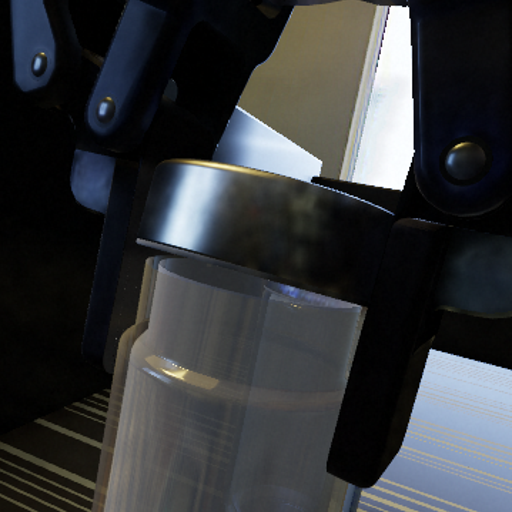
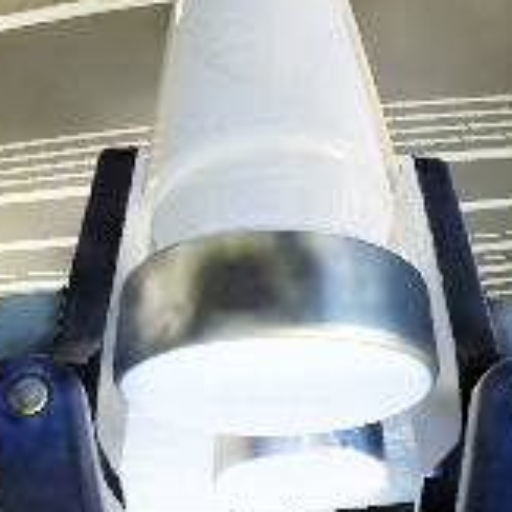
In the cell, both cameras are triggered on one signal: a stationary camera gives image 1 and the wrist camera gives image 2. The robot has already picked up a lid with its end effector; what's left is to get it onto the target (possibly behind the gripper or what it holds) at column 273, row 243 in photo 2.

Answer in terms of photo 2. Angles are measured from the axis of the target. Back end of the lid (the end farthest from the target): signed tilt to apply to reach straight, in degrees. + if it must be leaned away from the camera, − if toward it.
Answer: -9°

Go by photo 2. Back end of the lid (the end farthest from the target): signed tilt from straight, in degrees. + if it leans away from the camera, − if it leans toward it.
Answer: 9°

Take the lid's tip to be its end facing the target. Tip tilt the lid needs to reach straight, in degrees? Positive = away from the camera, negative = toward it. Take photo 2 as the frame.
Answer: +9°
